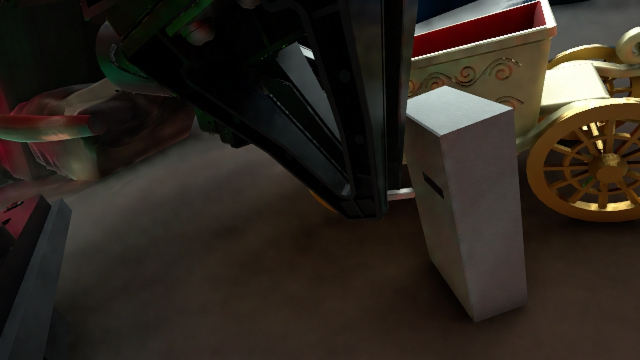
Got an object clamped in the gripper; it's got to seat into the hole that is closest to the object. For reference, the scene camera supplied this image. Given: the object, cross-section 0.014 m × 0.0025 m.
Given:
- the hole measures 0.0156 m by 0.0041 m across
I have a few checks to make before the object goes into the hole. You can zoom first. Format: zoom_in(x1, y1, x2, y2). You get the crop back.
zoom_in(370, 130, 470, 230)
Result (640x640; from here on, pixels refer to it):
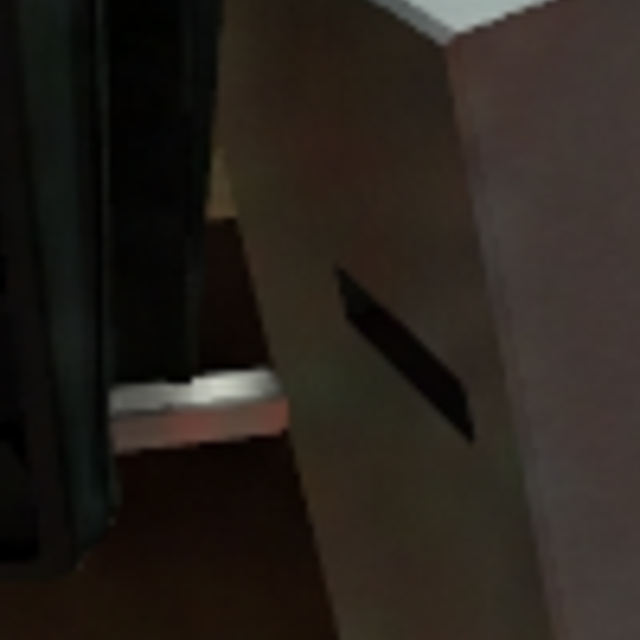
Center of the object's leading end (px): (281, 399)
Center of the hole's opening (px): (401, 349)
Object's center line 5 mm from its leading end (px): (187, 410)
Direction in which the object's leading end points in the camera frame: [0.99, -0.11, 0.03]
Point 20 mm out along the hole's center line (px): (42, 481)
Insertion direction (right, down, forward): [0.94, -0.35, -0.03]
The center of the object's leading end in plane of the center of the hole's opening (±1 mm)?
No
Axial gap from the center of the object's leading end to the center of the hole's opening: 6.8 mm
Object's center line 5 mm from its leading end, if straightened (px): (191, 432)
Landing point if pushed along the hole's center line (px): (403, 354)
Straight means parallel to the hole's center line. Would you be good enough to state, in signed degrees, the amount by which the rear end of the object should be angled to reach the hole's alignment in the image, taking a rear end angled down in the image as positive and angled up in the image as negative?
+13°
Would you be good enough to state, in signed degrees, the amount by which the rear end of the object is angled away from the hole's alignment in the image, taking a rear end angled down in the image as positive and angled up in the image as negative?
-13°
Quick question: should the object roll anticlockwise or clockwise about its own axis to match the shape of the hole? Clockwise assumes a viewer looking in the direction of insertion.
Anticlockwise
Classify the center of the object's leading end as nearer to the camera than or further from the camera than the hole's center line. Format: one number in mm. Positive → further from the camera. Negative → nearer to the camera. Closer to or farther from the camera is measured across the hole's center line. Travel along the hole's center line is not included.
0.0
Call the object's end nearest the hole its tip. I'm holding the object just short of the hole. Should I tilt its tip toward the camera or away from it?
Toward the camera.
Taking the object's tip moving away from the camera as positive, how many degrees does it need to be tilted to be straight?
-5°
